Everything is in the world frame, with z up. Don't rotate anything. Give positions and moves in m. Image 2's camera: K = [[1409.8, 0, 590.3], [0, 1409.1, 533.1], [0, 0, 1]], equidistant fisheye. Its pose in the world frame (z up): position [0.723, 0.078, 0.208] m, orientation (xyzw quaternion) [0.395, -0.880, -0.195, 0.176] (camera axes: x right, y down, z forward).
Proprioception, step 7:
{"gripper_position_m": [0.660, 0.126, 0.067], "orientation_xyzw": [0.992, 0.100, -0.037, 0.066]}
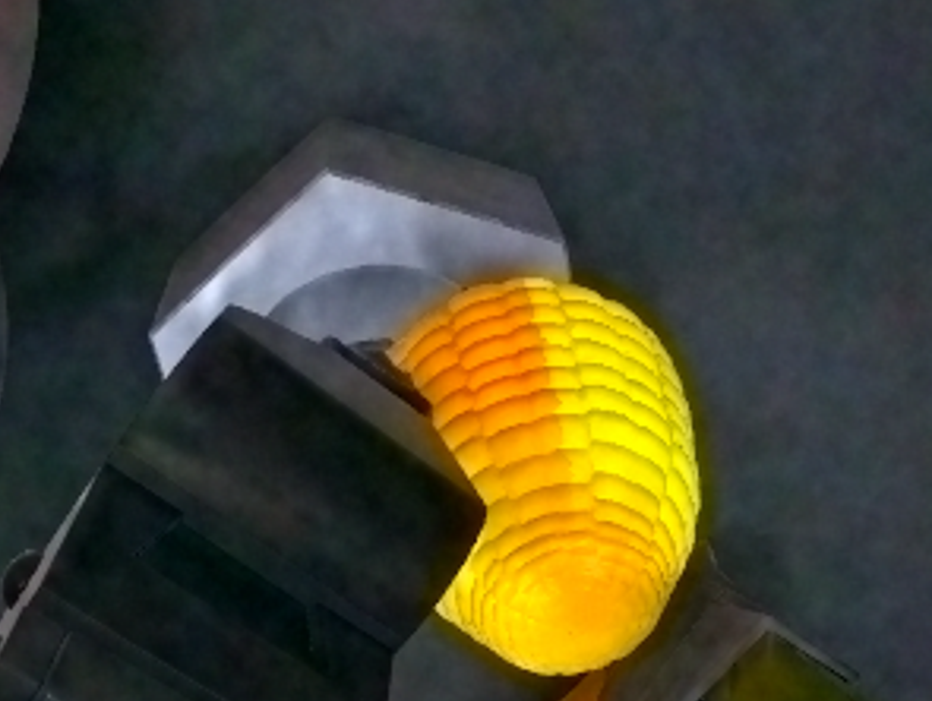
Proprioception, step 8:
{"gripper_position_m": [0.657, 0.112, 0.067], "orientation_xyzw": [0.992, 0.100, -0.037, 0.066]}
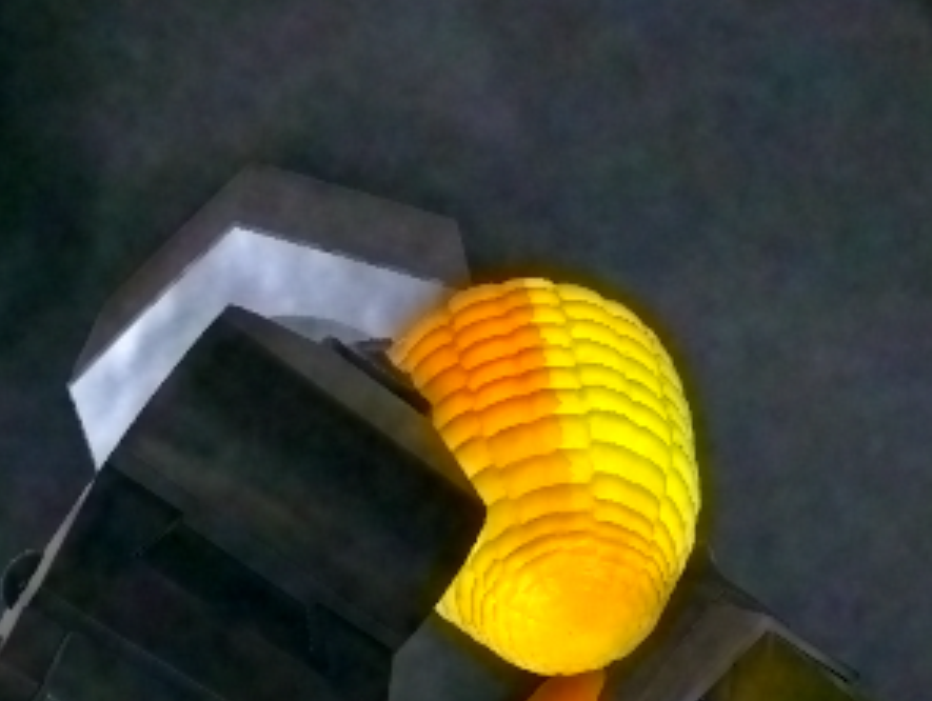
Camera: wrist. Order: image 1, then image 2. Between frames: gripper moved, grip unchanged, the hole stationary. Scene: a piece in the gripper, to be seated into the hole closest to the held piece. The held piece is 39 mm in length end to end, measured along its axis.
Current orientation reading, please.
[0.992, 0.100, -0.037, 0.066]
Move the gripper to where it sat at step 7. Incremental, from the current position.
[0.003, 0.014, 0.000]
